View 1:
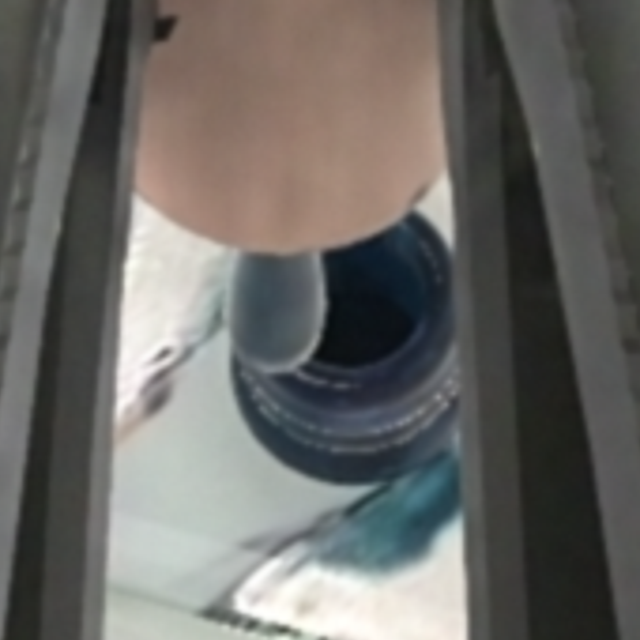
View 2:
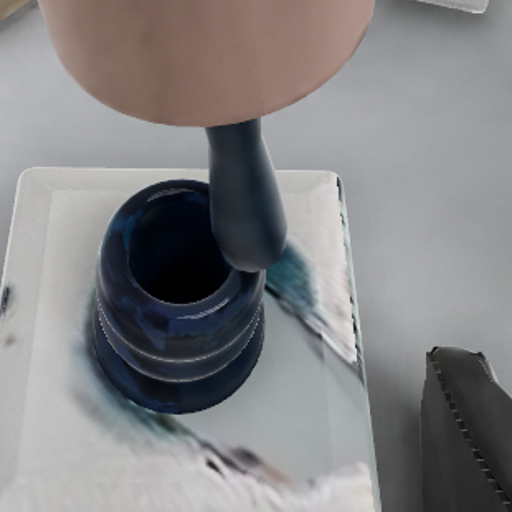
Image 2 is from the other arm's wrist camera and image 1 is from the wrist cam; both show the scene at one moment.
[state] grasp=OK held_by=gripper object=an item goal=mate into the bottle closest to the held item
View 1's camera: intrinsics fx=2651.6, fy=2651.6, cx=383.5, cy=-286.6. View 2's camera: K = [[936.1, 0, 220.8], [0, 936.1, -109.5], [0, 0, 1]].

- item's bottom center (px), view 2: x=253, y=247
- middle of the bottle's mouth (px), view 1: x=350, y=290
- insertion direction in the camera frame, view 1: [0.01, 0.49, 0.87]
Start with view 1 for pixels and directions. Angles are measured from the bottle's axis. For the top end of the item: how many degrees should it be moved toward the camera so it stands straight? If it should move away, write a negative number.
+7.5°
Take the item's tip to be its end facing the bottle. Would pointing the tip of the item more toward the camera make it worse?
Yes
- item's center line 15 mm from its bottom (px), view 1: x=278, y=195
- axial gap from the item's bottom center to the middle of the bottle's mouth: 0.47 cm
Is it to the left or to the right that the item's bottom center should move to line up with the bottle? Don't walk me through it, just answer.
right
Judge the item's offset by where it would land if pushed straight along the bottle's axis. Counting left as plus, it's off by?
4.1 mm
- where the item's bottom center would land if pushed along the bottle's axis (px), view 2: x=249, y=280
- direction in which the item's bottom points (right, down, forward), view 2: [0.11, 0.74, 0.66]
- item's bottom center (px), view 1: x=273, y=339
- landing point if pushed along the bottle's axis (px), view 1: x=277, y=366
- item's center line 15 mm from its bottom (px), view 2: x=231, y=113
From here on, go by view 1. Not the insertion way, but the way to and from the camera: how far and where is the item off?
3.4 mm too close to the camera
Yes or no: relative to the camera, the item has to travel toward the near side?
No
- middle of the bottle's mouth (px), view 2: x=181, y=245
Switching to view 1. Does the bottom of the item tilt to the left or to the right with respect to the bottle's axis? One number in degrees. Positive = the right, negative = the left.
-4.3
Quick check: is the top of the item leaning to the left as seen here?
No.
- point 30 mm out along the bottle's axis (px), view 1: x=335, y=68
